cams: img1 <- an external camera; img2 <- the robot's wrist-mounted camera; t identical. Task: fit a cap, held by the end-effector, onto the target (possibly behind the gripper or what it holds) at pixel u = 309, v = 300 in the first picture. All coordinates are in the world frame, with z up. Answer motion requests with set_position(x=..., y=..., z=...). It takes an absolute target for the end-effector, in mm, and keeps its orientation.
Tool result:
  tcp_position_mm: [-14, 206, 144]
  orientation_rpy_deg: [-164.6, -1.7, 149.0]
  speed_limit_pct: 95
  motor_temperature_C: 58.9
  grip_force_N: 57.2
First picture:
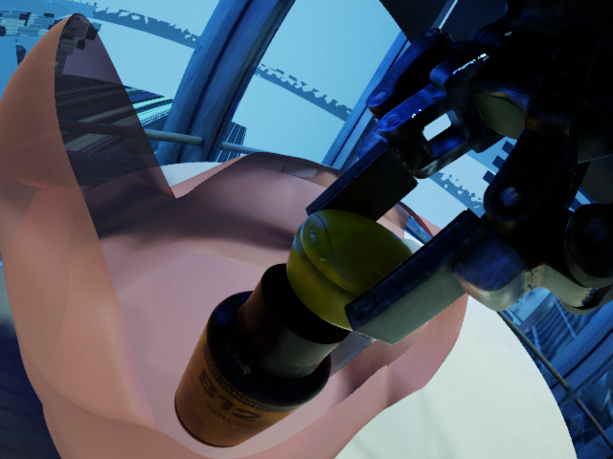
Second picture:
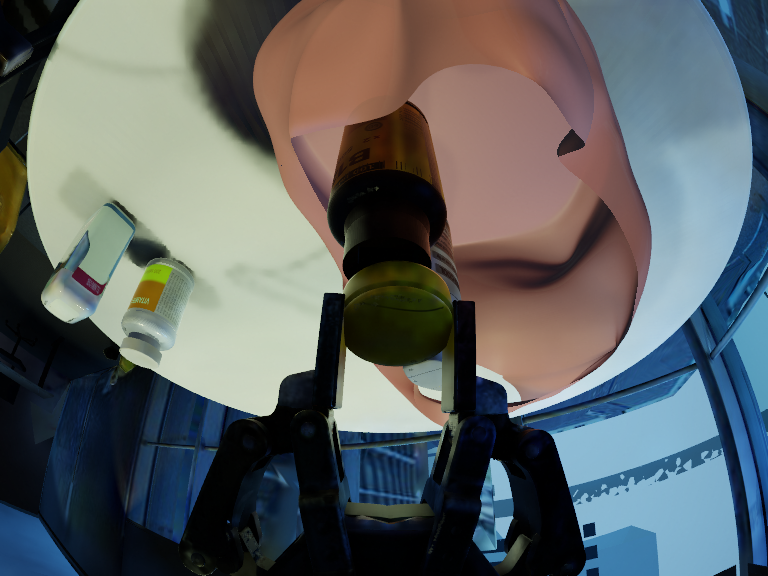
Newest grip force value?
57.2 N
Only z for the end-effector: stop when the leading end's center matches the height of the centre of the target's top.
set_position(x=-14, y=206, z=136)
